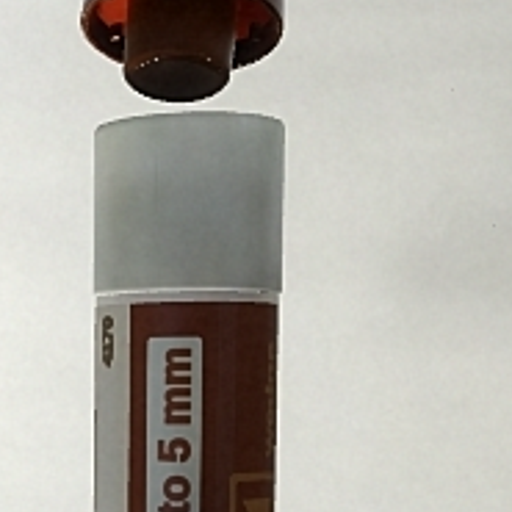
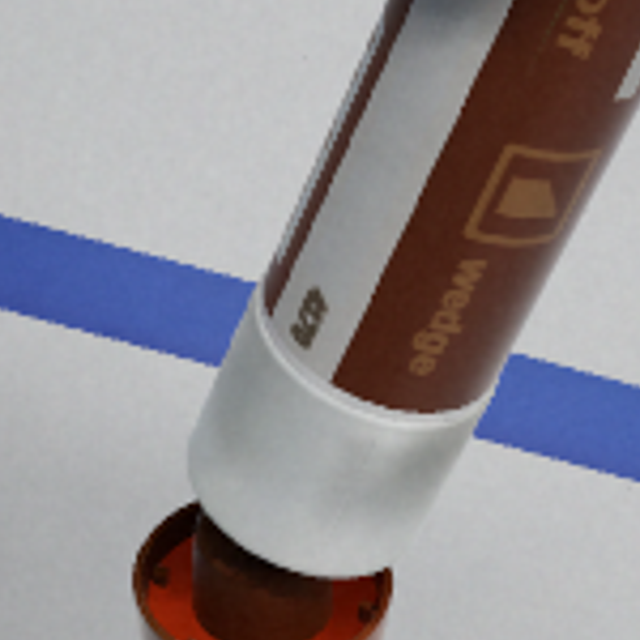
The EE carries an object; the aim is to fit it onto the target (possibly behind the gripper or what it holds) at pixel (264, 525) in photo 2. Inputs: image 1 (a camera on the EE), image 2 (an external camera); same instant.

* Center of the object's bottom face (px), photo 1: [188, 126]
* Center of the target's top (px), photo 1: [175, 82]
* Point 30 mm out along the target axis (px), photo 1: [143, 388]
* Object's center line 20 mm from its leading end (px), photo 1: [185, 338]
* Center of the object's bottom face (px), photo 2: [304, 486]
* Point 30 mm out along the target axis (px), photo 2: [271, 204]
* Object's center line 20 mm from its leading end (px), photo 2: [399, 289]
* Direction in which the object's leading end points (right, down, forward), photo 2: [-0.41, 0.66, 0.63]
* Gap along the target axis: 3 mm
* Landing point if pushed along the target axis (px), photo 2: [303, 518]
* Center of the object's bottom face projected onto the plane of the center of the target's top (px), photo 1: [191, 94]

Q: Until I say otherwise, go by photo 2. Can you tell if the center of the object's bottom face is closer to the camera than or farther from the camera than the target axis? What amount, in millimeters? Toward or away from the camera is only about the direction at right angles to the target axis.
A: 1 mm farther

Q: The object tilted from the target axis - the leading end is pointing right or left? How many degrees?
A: 17° left

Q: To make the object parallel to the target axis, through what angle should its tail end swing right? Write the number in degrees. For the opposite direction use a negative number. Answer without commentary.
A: -17

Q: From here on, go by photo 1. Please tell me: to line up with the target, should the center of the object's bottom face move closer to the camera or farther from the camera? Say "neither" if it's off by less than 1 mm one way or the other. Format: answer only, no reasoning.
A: Closer

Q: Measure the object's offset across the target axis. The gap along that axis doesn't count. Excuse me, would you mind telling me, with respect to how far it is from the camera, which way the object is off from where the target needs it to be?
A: Too far from the camera
